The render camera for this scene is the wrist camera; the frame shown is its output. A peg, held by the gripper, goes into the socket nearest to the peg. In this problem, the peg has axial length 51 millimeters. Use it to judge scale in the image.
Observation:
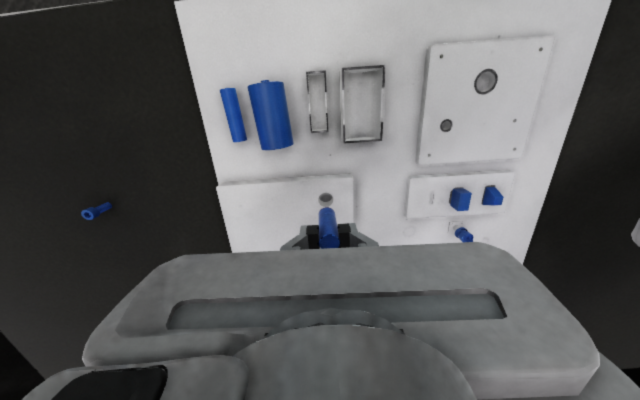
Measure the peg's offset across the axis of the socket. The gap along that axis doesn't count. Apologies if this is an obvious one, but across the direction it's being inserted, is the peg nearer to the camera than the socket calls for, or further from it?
nearer

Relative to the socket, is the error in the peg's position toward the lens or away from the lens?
Toward the lens

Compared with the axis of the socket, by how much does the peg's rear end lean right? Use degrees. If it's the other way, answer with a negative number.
0

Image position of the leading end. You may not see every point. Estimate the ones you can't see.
(326, 214)

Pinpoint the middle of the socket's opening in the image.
(325, 199)

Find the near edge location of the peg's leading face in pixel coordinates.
(326, 206)

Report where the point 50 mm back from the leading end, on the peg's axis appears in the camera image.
(329, 243)

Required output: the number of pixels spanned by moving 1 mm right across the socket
0.9

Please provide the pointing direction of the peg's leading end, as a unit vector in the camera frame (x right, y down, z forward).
[-0.01, -0.37, 0.93]

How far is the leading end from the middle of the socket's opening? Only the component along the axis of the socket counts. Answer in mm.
Unclear at this size: roughly 24 to 51 mm. A closer look would settle it.

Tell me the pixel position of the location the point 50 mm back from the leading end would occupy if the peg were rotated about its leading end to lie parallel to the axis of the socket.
(329, 243)

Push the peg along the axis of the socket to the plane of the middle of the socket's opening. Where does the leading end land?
(325, 198)

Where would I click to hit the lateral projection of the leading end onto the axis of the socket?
(327, 216)
